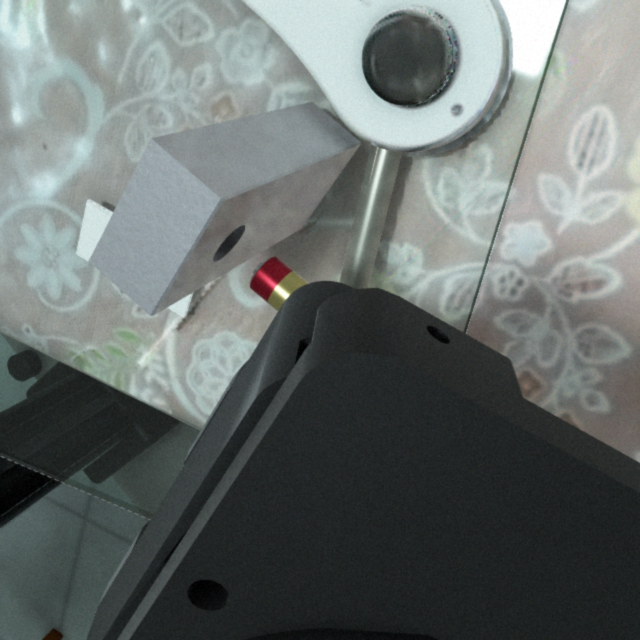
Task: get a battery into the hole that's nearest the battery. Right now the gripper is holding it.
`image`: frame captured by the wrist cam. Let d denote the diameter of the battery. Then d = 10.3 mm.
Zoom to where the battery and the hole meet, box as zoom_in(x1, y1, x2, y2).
zoom_in(180, 200, 300, 320)
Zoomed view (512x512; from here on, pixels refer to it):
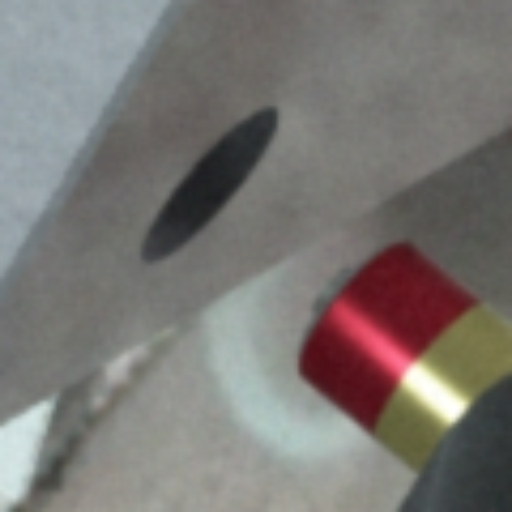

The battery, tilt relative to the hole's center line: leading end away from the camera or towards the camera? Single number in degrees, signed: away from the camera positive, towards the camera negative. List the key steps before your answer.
If it were straight, the battery would be seen about 79° from end-on
It's seen about 76° from end-on
Its rear end leans 79 - 76 = 3° towards the camera, so its leading end points away from the camera
Final answer: 3

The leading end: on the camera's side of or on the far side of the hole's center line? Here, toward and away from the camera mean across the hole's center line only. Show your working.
Leading end at (331, 289), hole at (210, 185)
Gap along the axis ≈ 8.2 mm
Pushed straight in, it lands at (227, 198)
Its miss has a component of 21.2 px away from the camera
Scale that way ≈ 4.08 px/mm
Offset = 21.2 / 4.08 = 5.2 mm
Final answer: Far side

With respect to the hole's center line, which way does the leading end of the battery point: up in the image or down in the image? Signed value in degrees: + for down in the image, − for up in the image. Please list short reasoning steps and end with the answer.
Leading end at (331, 289)
10 mm back along its center line: (461, 396)
If it were straight, that would be at (459, 400)
The difference has a component of 4.2 px up in the image
At about 17.19 px/mm, that's 4.2 / 17.19 = 0.2 mm
Its rear end leans asin(0.2 / 10) = 1° that way, so its leading end points down in the image
Final answer: 1

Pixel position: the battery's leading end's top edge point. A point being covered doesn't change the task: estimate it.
(383, 227)

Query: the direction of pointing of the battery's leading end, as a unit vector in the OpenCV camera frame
[-0.76, -0.63, 0.14]

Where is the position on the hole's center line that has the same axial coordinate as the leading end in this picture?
(317, 279)

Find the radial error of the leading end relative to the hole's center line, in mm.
5.2 mm
